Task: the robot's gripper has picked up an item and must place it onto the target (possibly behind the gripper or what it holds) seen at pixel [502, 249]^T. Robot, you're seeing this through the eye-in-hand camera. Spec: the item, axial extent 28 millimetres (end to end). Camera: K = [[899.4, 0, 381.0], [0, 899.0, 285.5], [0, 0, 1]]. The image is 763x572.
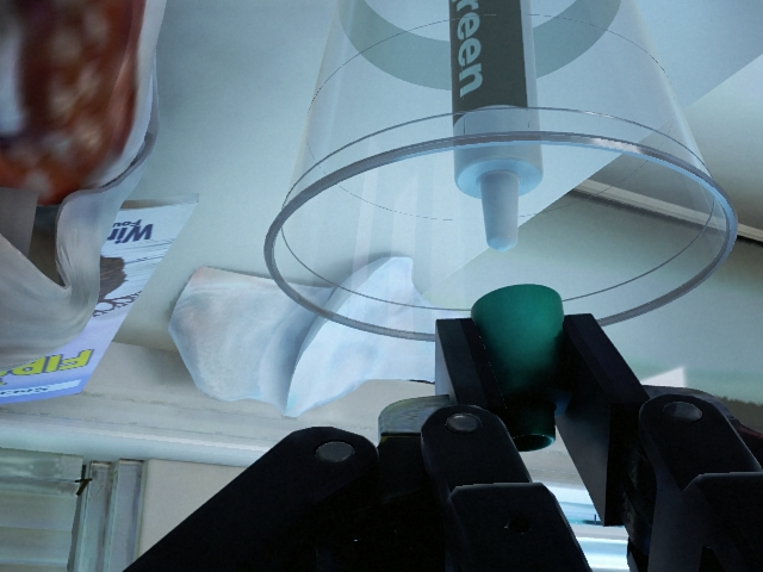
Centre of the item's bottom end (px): [515, 303]
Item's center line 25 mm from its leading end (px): [525, 429]
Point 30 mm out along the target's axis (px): [512, 397]
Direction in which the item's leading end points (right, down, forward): [-0.01, -0.88, 0.48]
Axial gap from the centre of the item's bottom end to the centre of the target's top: 11.7 mm
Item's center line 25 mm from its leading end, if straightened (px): [524, 433]
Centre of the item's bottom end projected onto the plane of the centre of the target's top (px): [511, 248]

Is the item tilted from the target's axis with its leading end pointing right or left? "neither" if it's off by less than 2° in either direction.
neither

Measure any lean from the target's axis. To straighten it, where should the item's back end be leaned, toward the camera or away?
It should be leaned away from the camera.

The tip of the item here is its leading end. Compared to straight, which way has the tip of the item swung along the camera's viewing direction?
Away from the camera
